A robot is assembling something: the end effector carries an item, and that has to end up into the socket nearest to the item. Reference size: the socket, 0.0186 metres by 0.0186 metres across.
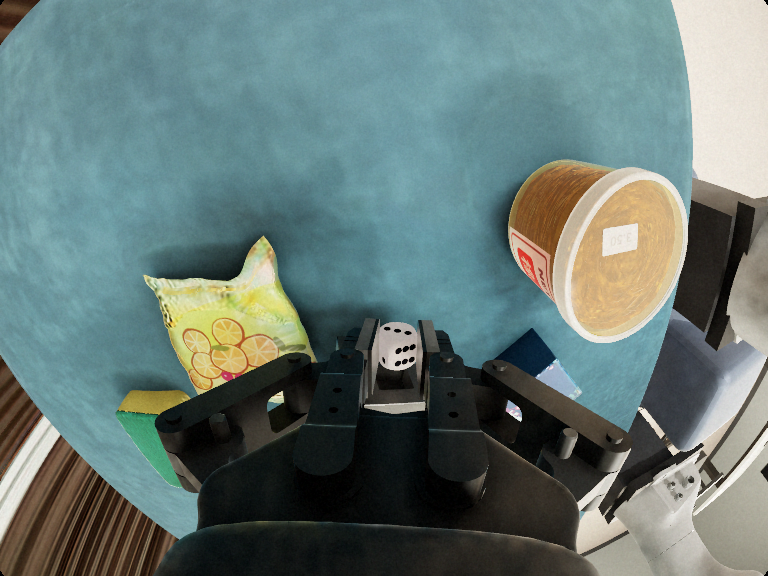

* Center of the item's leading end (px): [396, 360]
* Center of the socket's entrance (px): [393, 377]
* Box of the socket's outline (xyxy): [372, 365, 414, 390]
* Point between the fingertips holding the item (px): [397, 343]
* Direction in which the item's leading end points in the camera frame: [-0.01, 0.91, 0.42]
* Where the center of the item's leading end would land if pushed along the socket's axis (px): [393, 374]

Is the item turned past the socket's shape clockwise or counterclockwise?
counterclockwise

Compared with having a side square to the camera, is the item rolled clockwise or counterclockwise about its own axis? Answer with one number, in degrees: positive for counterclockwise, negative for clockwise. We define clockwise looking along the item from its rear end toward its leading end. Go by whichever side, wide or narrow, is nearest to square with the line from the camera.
28

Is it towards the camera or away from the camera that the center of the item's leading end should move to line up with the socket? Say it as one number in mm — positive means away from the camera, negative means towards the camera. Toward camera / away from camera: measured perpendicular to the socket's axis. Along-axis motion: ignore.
-2

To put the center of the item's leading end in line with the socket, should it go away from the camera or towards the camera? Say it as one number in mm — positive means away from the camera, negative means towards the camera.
-2

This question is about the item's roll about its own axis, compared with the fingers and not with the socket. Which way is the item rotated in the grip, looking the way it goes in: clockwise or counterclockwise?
counterclockwise

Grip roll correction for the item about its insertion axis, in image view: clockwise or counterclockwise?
clockwise
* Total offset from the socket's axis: 2 mm
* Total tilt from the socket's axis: 8°
